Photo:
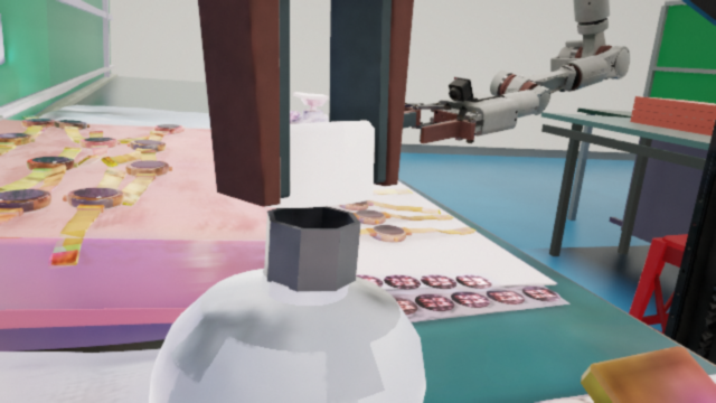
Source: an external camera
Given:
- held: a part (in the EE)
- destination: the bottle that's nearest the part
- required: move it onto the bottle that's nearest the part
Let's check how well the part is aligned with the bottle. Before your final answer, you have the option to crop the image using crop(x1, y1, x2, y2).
crop(220, 60, 420, 260)
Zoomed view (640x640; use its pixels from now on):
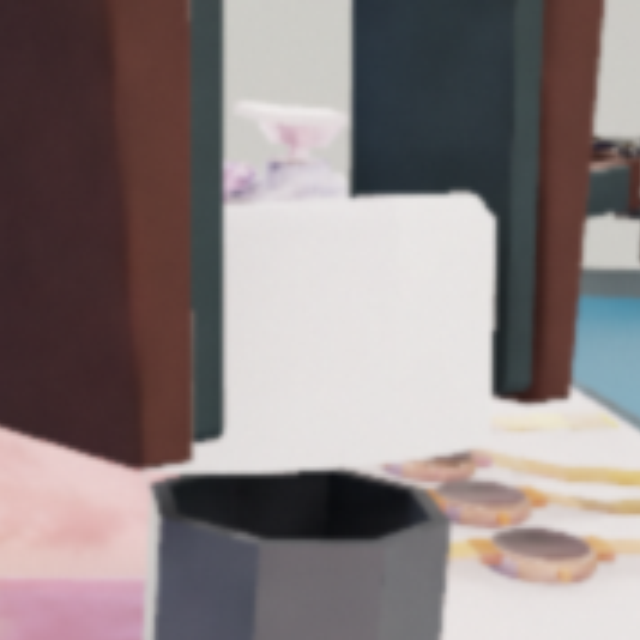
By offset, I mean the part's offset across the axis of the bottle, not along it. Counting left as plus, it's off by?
-1 mm
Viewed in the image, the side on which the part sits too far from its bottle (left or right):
Right
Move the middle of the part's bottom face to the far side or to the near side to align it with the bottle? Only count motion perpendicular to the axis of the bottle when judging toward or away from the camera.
Near side
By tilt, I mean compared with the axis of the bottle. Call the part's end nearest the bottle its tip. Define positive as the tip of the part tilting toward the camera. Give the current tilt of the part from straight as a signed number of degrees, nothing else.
8
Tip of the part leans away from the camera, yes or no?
No
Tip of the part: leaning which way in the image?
Right
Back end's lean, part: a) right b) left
b
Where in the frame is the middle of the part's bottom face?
(311, 449)
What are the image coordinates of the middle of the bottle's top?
(298, 502)
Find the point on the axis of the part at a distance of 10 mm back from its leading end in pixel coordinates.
(302, 320)
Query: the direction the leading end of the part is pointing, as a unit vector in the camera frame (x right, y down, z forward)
[0.06, 0.99, 0.11]
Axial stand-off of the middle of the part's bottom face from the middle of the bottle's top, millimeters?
3 mm
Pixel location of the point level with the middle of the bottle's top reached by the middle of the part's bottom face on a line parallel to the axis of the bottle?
(308, 492)
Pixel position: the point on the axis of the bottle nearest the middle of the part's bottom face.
(301, 458)
